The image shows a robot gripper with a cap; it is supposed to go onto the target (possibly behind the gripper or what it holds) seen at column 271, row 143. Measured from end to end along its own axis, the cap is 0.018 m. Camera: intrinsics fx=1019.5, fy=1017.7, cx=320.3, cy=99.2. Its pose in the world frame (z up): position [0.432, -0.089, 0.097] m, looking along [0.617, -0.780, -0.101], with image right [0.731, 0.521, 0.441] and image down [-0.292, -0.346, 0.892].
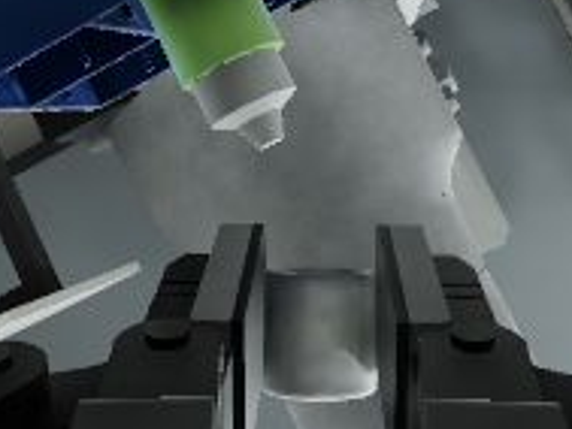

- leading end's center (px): [319, 270]
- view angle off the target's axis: 85°
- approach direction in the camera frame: [-0.44, -0.89, 0.10]
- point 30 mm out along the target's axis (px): [354, 314]
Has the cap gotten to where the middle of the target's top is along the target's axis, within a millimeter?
no
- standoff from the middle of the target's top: 21 mm
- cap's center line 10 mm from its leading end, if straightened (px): [348, 329]
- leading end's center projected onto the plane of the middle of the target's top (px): [259, 147]
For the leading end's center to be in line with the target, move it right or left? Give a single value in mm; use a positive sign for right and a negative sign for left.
2
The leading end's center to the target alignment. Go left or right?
right
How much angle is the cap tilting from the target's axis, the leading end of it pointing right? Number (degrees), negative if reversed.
27
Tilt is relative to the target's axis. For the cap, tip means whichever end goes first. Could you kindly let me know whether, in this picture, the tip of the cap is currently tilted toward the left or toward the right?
The tip is tilted toward the right.
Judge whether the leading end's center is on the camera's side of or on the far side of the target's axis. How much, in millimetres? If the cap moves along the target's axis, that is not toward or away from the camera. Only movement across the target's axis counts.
Hard to tell from this view: probably between 22 mm to the camera's side and 2 mm to the far side. I'd look again from closer, or from another side.
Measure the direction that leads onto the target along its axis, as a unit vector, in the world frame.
[0.00, 0.00, -1.00]
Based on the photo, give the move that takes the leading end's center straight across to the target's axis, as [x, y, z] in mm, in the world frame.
[3.1, -1.2, 0.0]
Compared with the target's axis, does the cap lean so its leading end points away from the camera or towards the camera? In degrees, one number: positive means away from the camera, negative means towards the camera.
-1
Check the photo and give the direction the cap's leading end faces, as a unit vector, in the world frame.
[0.36, 0.27, -0.89]
